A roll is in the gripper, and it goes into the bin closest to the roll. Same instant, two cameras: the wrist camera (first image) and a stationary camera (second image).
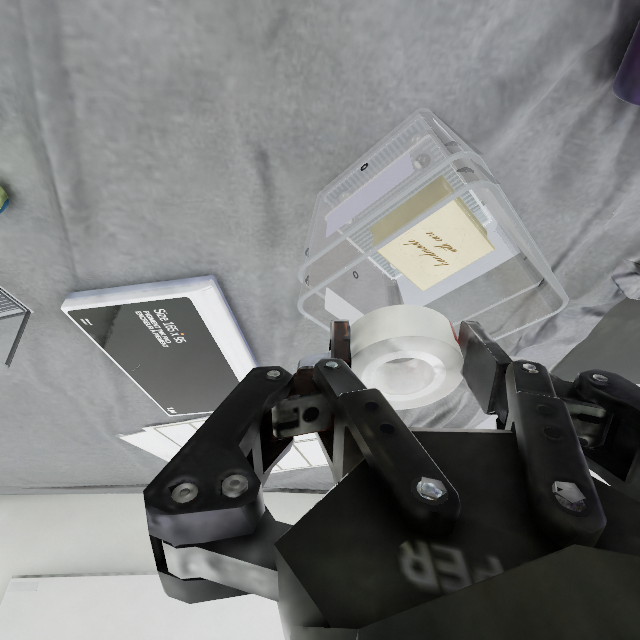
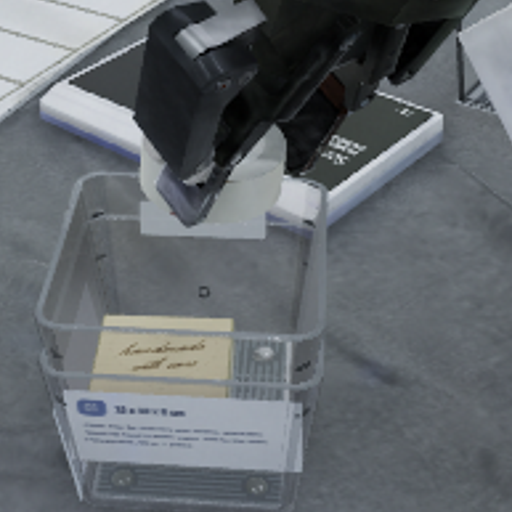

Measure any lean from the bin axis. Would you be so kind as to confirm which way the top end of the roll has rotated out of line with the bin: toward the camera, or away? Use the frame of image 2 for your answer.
Toward
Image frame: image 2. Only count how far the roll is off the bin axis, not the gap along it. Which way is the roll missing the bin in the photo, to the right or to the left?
It's missing it to the right.
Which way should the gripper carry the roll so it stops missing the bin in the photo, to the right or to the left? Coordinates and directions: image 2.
It should carry it to the left.
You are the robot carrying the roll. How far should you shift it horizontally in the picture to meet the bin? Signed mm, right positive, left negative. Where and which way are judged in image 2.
-8.2 mm
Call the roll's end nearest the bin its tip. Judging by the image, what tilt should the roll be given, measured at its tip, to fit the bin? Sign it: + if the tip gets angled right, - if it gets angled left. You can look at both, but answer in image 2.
5.2°
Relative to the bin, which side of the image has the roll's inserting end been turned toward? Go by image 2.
Left
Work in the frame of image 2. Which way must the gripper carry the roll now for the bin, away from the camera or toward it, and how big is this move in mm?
Toward the camera, 19.2 mm.
